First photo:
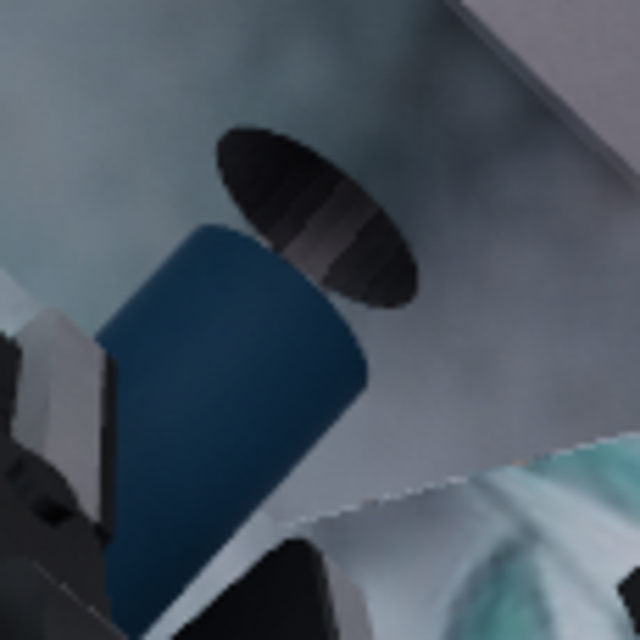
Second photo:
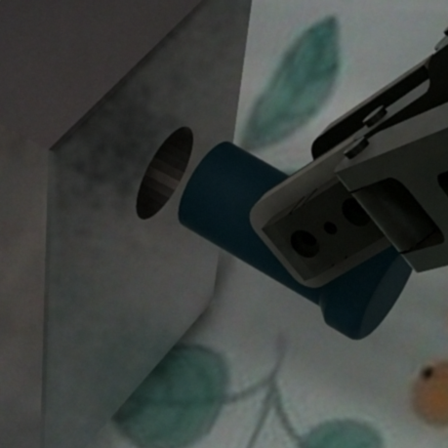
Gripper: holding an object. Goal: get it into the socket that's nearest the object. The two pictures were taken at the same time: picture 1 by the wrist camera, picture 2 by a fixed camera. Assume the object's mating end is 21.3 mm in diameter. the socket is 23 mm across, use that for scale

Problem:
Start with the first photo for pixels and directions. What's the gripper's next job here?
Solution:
Swing the object's rear end 2° right, pivoting on its leading end. Shift the object 2.7 mm left. Then guide it straight in.
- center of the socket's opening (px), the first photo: [315, 219]
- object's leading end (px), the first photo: [278, 309]
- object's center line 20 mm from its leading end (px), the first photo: [134, 467]
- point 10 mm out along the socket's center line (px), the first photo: [248, 298]
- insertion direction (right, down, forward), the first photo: [0.64, -0.74, 0.21]
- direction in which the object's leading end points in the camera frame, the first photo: [0.67, -0.72, 0.20]
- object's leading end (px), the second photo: [205, 183]
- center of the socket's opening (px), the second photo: [165, 173]
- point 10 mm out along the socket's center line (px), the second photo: [202, 192]
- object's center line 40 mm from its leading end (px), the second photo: [356, 270]
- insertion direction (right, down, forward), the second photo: [-0.84, -0.45, 0.29]
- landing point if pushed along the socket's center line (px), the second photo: [171, 165]
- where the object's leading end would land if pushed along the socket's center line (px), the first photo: [337, 239]

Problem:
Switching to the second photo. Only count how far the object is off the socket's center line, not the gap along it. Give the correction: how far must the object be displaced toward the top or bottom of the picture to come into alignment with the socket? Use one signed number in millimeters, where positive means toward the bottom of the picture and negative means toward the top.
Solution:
+2.2 mm
